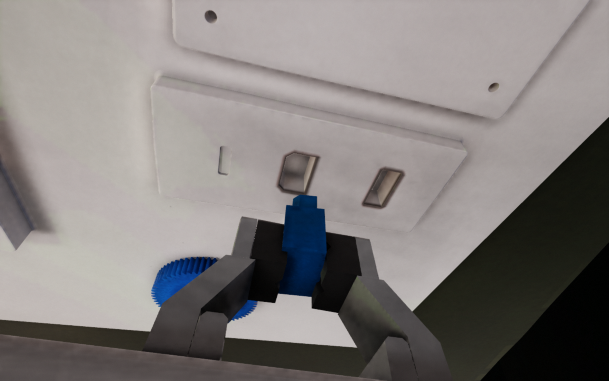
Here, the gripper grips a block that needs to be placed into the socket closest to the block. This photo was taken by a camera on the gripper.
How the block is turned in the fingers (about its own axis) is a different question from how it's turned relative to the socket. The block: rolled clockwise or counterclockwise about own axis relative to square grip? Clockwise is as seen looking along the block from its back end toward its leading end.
Counterclockwise

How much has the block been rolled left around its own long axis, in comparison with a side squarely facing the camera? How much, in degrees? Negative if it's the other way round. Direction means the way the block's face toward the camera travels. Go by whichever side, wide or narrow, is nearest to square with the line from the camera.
-6

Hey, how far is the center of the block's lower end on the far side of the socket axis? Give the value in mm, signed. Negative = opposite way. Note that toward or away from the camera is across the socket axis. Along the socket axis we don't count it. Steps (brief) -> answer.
Leading end at (302, 213), socket at (296, 174)
Gap along the axis ≈ 21.8 mm
Pushed straight in, it lands at (301, 173)
Its miss has a component of 1.1 px to the near side
Scale that way ≈ 1.91 px/mm
Offset = 1.1 / 1.91 = 0.6 mm
So: -0.6

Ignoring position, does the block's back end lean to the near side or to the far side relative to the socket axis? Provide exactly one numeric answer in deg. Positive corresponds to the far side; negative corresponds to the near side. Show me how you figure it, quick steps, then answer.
If it were straight, the block would be seen about 47° from end-on
It's seen about 41° from end-on
Its back end leans 47 - 41 = 6° to the near side, so its leading end points to the far side
So: -6

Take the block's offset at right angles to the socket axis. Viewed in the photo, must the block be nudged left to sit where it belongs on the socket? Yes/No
Yes

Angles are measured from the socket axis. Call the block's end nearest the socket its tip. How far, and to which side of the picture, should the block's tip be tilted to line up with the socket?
2° to the left

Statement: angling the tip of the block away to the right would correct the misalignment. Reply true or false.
false
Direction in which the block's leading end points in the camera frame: [0.02, -0.60, 0.80]
